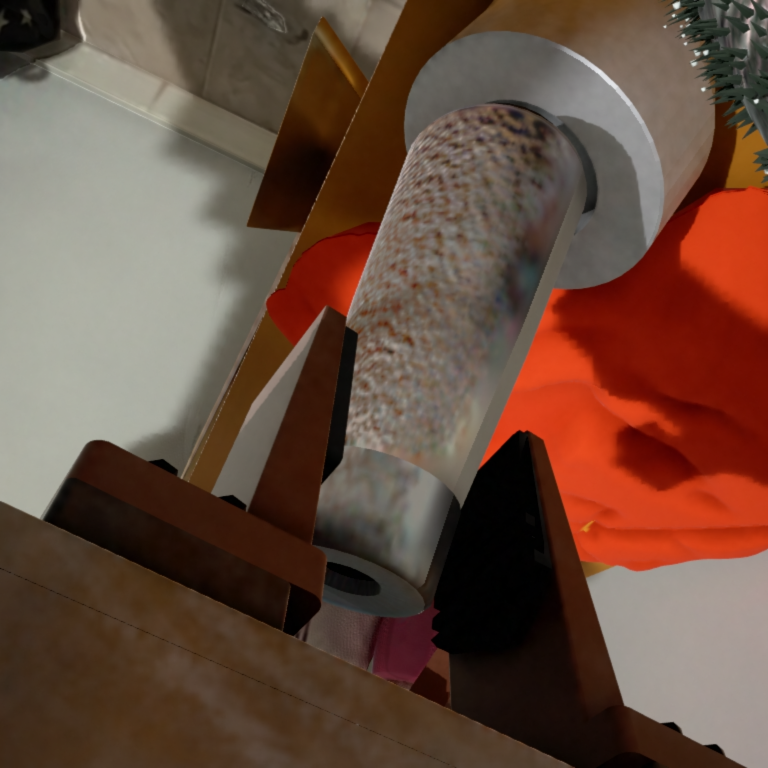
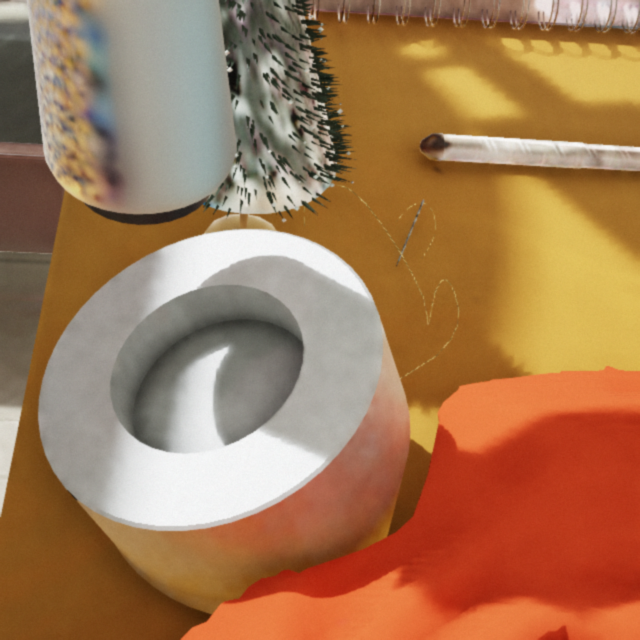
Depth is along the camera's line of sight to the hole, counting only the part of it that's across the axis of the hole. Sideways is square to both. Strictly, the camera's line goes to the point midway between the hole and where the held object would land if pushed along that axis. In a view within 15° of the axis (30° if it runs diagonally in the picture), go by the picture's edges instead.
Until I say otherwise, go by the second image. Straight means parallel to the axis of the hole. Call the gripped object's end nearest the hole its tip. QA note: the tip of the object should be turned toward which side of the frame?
Right
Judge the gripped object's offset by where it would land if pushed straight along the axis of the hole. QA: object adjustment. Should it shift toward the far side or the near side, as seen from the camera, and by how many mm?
Near side, 30.5 mm
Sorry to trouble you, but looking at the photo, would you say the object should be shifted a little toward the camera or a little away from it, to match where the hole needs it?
toward
